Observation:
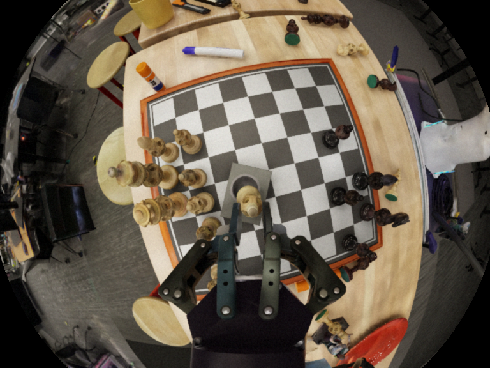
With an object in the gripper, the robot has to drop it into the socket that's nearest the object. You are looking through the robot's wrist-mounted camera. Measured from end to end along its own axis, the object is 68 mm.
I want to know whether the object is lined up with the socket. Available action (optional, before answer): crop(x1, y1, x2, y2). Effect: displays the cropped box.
crop(200, 150, 300, 250)
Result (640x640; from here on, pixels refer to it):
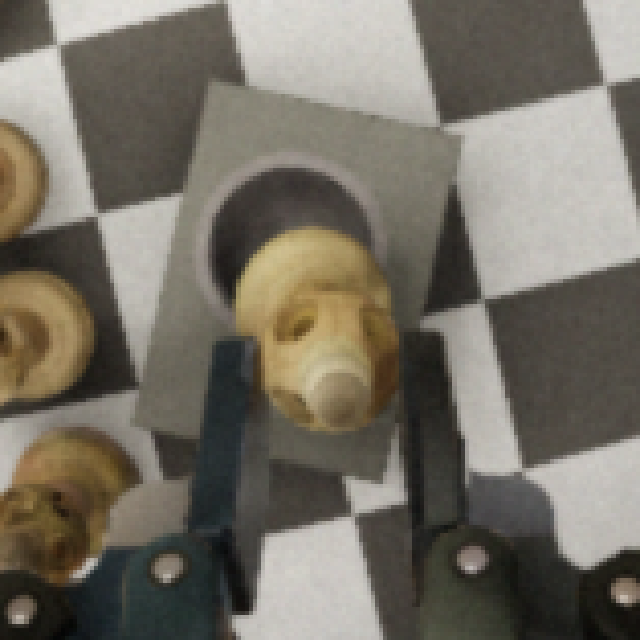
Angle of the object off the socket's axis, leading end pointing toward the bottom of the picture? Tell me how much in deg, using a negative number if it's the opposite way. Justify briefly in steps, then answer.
Leading end at [311, 303]
50 mm back along its center line: [335, 371]
If it were straight, that would be at [310, 325]
The difference has a component of 46.4 px toward the bottom of the picture
At about 7.08 px/mm, that's 46.4 / 7.08 = 6.6 mm
Its rear end leans asin(6.6 / 50) = 8° that way, so its leading end points toward the top of the picture
=> -8
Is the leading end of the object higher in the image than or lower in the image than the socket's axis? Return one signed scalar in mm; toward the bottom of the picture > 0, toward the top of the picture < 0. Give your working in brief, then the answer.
Leading end at [311, 303], socket at [290, 251]
Gap along the axis ≈ 6.5 mm
Pushed straight in, it lands at [311, 301]
Its miss has a component of 50.1 px toward the bottom of the picture
Scale that way ≈ 5.27 px/mm
Offset = 50.1 / 5.27 = 9.5 mm
=> +9.5
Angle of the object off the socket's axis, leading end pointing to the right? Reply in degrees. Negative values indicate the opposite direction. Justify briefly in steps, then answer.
Leading end at [311, 303]
50 mm back along its center line: [335, 371]
If it were straight, that would be at [310, 325]
The difference has a component of 24.6 px to the right
At about 7.08 px/mm, that's 24.6 / 7.08 = 3.5 mm
Its rear end leans asin(3.5 / 50) = 4° that way, so its leading end points to the left
=> -4
